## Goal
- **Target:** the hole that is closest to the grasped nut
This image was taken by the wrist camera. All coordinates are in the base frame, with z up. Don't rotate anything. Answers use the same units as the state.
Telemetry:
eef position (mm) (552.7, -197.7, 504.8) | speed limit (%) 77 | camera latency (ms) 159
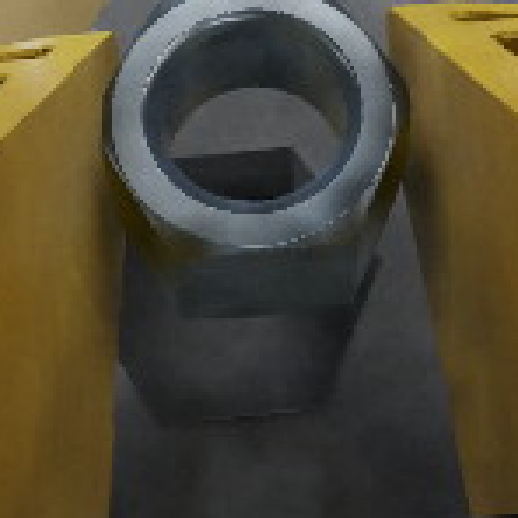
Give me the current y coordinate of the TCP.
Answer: -197.7
